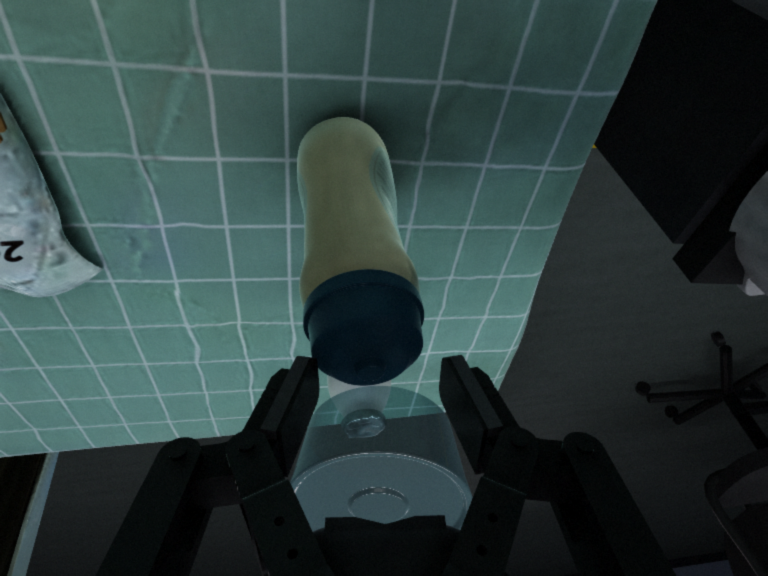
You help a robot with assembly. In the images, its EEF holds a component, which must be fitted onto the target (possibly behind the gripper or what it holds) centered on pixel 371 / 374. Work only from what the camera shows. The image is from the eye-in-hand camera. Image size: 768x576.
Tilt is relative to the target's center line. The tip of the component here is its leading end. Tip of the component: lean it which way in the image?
Left
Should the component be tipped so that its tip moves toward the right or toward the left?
Its tip should move toward the left.
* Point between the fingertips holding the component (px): (379, 372)
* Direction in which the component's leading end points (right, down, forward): [0.00, -0.56, 0.83]
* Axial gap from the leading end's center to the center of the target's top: 24.8 mm
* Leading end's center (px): (379, 436)
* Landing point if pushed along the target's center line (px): (371, 373)
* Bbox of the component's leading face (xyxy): [307, 385, 452, 480]
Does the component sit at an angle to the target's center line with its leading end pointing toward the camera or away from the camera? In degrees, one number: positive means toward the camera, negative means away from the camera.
-14
